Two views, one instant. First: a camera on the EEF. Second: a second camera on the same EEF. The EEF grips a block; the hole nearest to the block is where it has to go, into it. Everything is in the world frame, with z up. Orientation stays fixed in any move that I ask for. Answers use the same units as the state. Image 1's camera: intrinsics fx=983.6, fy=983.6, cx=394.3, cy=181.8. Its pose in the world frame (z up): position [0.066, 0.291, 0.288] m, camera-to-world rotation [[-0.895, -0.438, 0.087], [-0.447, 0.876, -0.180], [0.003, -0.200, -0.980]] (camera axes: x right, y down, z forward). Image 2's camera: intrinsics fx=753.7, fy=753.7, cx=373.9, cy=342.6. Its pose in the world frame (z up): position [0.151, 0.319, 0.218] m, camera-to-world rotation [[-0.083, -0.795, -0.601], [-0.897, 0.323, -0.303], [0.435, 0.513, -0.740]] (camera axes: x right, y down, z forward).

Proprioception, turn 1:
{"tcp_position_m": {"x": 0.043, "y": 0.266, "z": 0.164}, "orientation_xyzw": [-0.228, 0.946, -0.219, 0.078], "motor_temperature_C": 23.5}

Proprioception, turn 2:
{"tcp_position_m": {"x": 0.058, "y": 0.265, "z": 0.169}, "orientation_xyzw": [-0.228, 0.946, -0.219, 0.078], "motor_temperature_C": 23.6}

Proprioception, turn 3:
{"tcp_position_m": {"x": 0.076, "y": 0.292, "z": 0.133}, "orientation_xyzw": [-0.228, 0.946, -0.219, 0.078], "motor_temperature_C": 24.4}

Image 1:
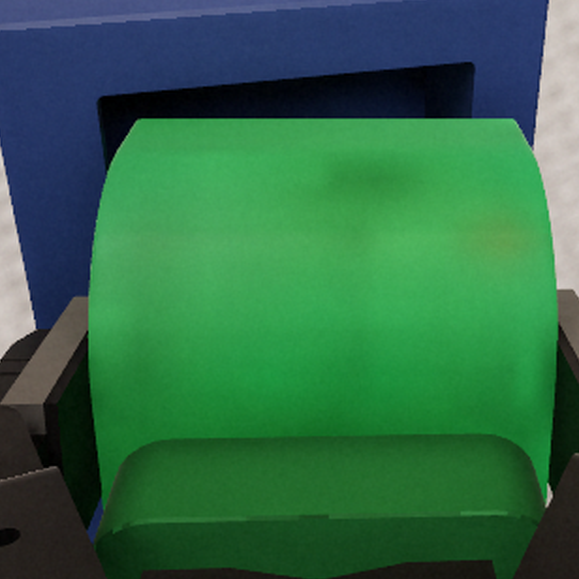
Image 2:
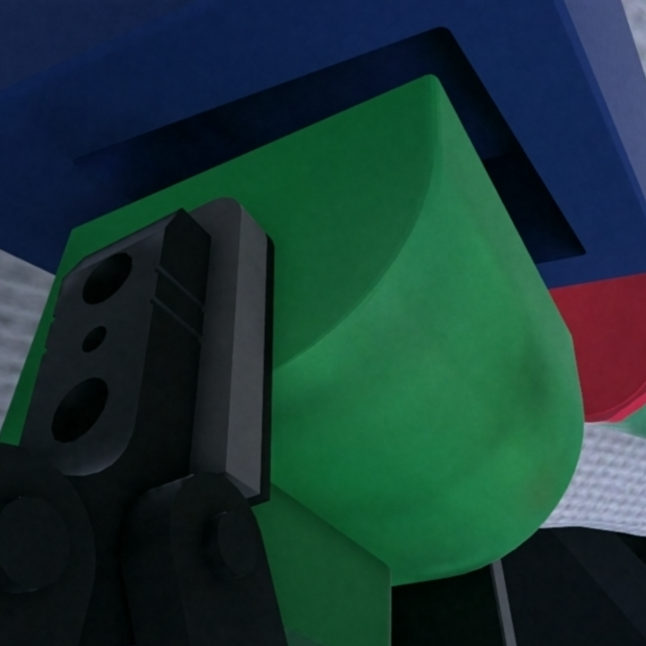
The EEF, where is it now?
{"x": 0.076, "y": 0.292, "z": 0.133}
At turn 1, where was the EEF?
{"x": 0.043, "y": 0.266, "z": 0.164}
